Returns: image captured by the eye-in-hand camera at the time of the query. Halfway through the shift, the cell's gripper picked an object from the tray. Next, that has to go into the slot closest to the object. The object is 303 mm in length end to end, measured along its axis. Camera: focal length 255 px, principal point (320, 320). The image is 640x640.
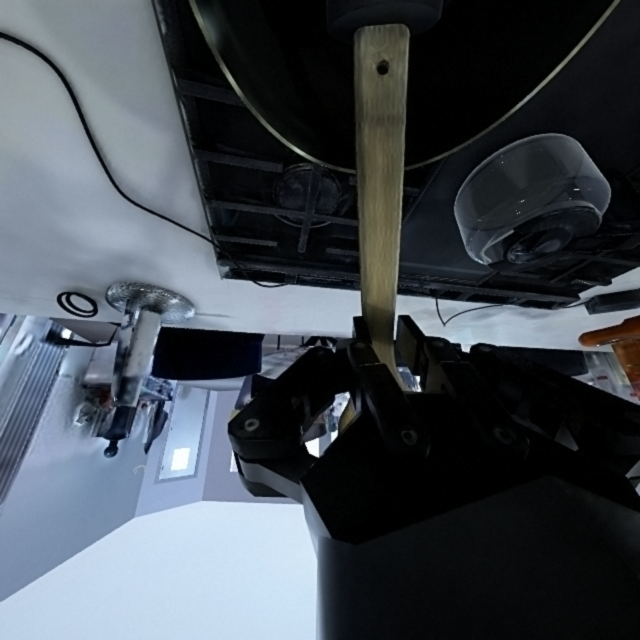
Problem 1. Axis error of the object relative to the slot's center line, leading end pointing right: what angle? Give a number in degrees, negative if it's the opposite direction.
-4.7

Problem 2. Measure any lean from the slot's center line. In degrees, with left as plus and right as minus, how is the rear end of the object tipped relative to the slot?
-4.7°

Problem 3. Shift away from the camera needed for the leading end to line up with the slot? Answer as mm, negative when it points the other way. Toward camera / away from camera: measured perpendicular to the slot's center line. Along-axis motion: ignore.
12.1

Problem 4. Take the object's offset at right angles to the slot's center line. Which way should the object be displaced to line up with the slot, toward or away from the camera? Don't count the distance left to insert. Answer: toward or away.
away

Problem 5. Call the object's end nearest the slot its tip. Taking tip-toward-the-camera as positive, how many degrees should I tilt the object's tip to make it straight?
21.7 degrees

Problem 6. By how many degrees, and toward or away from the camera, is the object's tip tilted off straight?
21.7 degrees, away from the camera.

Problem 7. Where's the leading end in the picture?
(380, 28)

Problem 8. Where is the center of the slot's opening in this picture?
(381, 27)

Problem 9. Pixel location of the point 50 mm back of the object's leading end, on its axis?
(381, 138)

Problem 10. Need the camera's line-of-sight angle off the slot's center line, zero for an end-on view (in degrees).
76.1°

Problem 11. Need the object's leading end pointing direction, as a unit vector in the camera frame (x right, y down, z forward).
[-0.06, -0.98, -0.21]

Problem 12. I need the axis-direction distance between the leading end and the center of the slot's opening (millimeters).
3.4 mm

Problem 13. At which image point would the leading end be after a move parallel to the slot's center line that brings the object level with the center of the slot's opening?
(381, 18)
